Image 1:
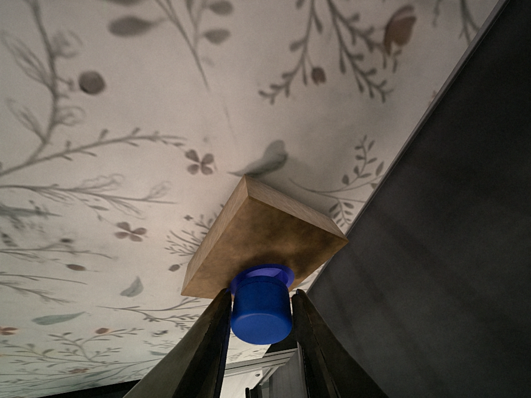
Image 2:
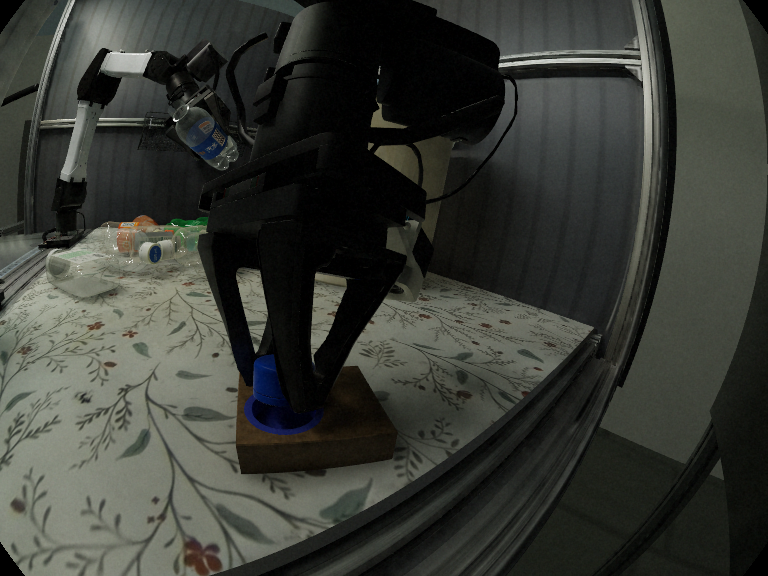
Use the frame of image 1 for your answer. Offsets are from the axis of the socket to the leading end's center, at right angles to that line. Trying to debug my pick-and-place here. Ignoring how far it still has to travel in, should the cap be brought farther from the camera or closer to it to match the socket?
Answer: Farther

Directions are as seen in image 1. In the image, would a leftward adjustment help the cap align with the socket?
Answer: No

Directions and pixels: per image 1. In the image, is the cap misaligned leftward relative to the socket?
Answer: Yes

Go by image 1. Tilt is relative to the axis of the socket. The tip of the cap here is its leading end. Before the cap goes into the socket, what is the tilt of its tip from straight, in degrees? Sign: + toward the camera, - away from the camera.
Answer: -11°

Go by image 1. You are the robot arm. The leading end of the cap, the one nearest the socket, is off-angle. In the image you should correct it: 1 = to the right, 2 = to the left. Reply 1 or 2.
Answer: 2

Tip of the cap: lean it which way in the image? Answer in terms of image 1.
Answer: Left

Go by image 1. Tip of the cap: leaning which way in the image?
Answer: Right
